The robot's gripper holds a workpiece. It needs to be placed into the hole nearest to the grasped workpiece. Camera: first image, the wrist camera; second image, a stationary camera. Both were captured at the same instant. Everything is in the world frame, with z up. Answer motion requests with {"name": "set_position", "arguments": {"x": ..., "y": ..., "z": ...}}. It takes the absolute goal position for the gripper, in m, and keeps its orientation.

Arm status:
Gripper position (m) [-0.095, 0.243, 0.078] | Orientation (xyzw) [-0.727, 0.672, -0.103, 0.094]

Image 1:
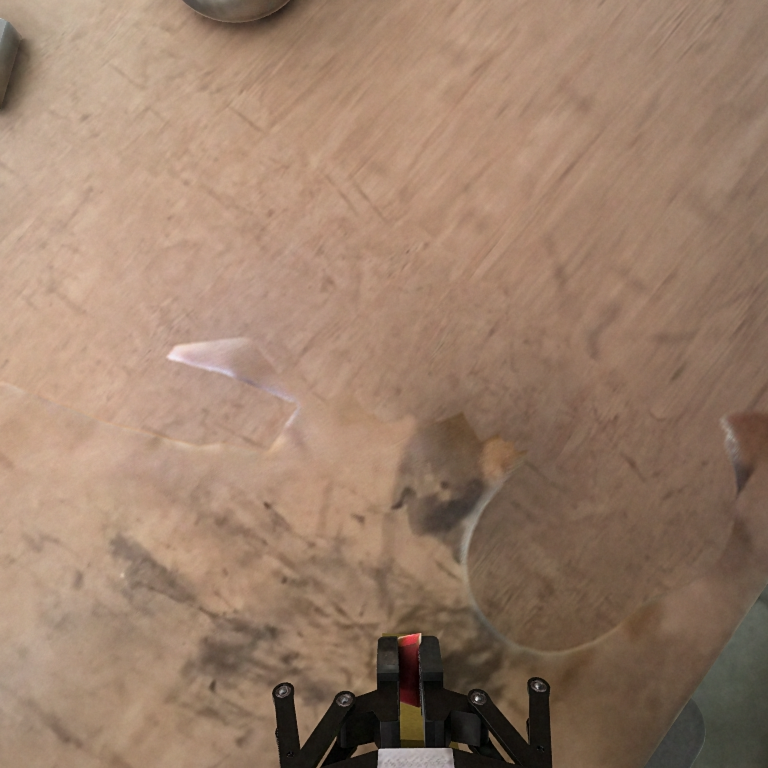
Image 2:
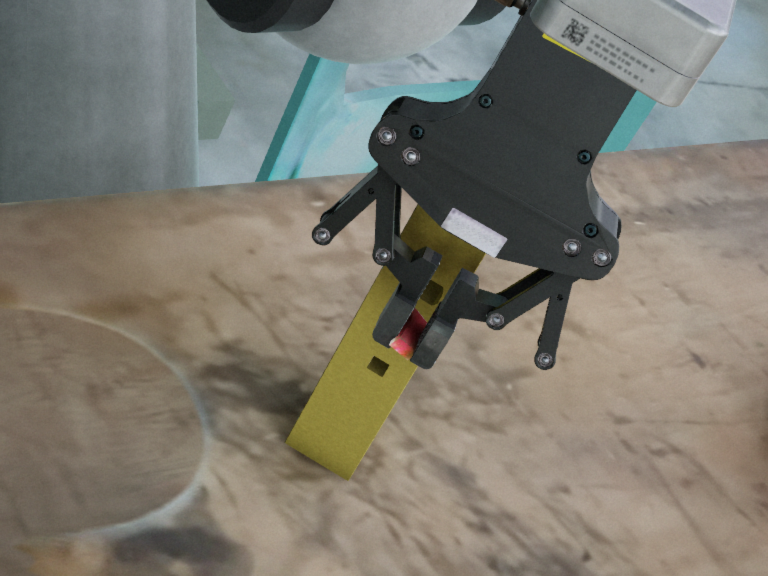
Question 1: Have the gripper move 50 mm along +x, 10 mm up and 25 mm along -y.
{"name": "set_position", "arguments": {"x": -0.045, "y": 0.218, "z": 0.088}}
